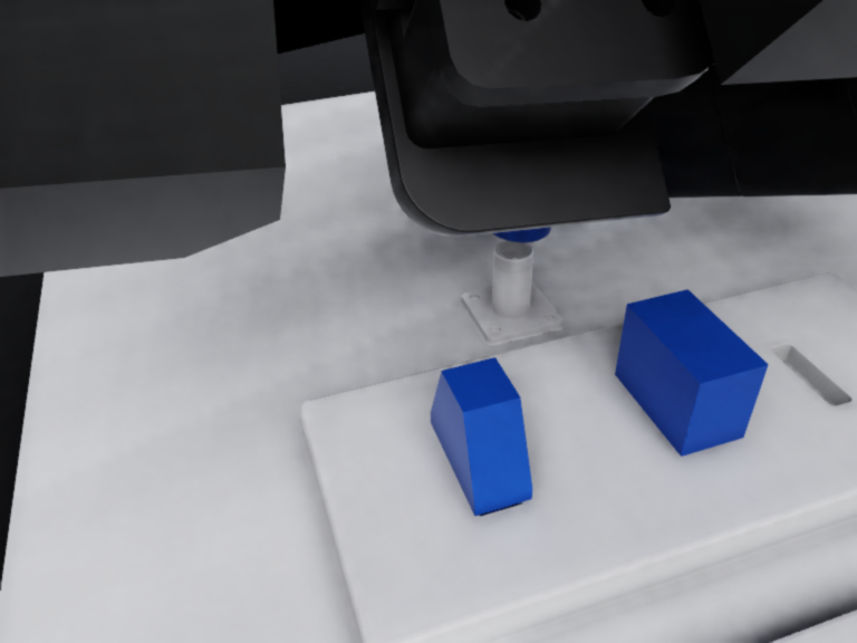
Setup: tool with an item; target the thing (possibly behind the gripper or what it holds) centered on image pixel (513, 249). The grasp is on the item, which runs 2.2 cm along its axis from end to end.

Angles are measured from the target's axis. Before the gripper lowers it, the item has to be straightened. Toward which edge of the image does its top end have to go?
Left
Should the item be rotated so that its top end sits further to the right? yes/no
no
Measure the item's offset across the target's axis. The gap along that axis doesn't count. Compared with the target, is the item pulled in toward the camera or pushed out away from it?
Pushed out
